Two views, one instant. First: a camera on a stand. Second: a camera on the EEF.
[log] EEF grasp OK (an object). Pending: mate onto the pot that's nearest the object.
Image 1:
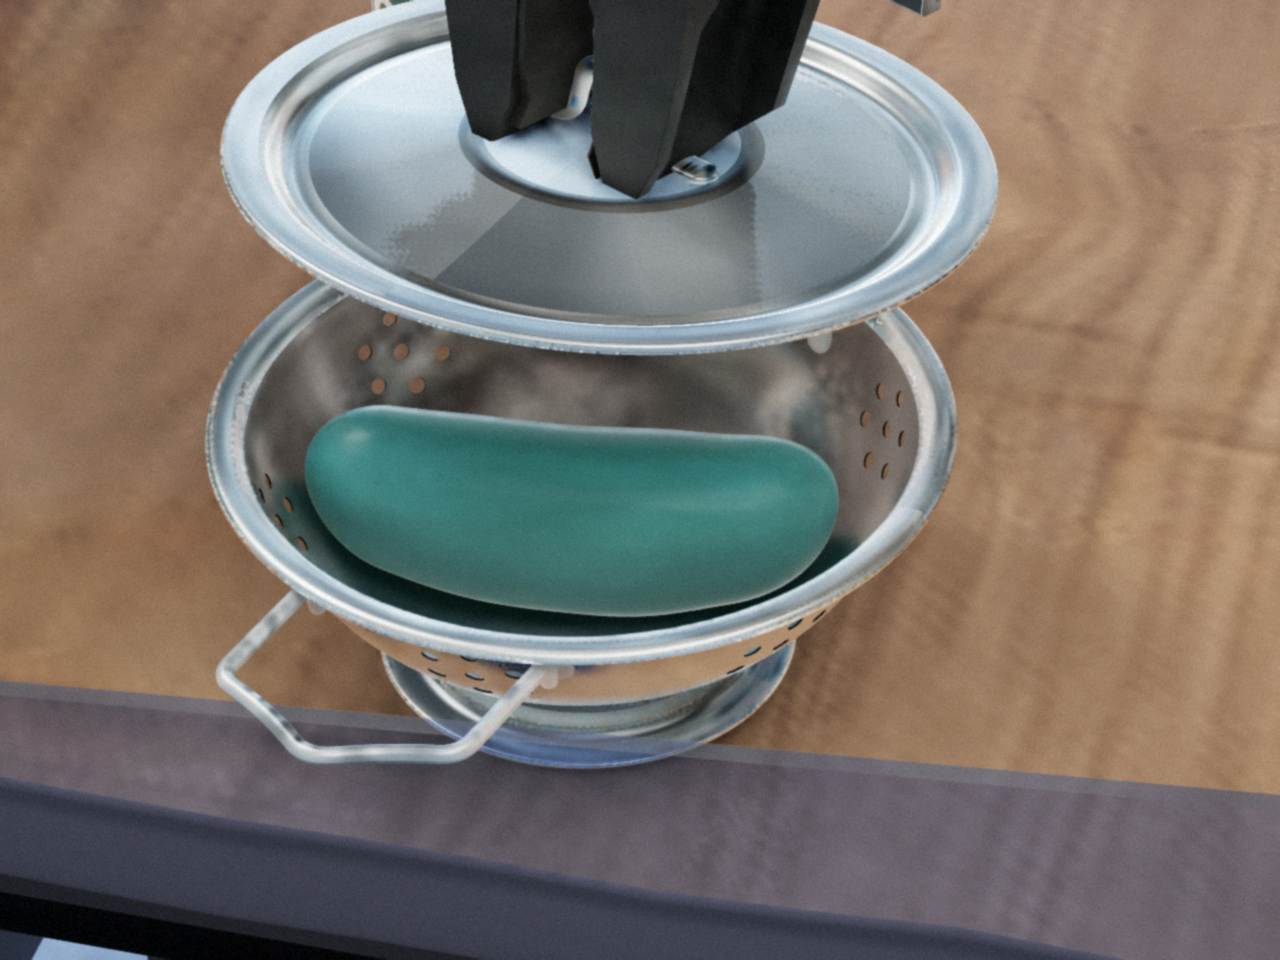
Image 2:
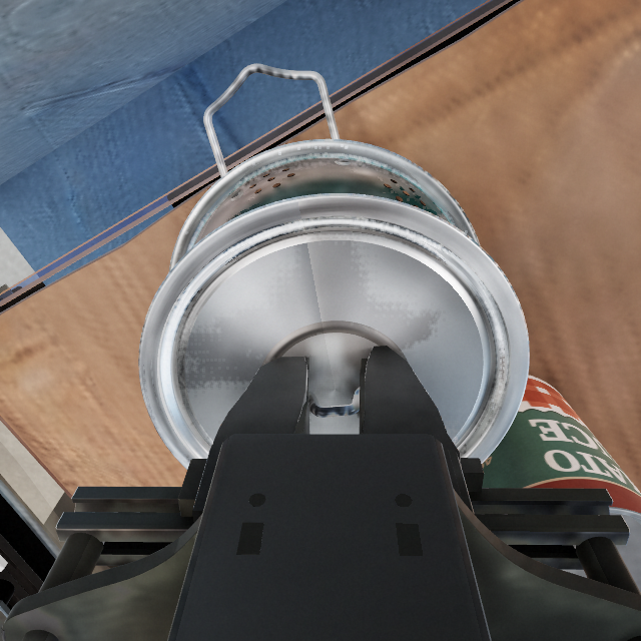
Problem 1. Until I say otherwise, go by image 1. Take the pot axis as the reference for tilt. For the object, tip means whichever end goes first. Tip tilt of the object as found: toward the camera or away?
As found, the tip is tilted 5° toward the camera.
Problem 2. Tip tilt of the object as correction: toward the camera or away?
As correction, the tip should be tilted 5° away from the camera.
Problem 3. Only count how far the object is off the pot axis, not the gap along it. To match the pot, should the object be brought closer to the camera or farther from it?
Closer
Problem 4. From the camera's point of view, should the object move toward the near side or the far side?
Toward the near side.
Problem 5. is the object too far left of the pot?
no
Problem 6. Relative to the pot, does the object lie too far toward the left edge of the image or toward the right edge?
It lies too far toward the right edge.
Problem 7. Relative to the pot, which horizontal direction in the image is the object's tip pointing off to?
Left
